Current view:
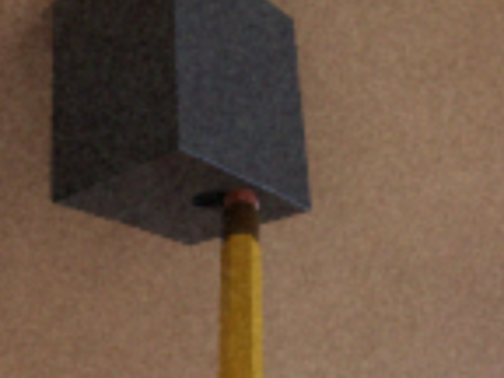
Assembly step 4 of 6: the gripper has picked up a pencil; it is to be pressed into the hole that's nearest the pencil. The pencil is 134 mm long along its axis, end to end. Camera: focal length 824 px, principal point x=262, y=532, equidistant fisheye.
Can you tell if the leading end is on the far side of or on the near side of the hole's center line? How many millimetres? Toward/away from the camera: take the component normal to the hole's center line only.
near side, 9.3 mm
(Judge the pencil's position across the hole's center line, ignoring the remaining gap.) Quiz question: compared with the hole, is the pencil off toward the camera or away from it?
Toward it
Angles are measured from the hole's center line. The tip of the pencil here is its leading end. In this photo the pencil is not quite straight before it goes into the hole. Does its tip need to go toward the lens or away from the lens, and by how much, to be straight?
Toward the lens, 27°
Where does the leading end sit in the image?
x=240, y=200
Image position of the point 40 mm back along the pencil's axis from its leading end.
x=240, y=349
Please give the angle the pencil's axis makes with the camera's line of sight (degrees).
42 degrees
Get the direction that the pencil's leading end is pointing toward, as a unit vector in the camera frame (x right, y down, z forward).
[-0.02, -0.91, 0.42]
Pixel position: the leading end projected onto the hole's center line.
x=215, y=217
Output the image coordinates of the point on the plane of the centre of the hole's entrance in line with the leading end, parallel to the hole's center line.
x=239, y=181
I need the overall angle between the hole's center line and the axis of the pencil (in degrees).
27 degrees
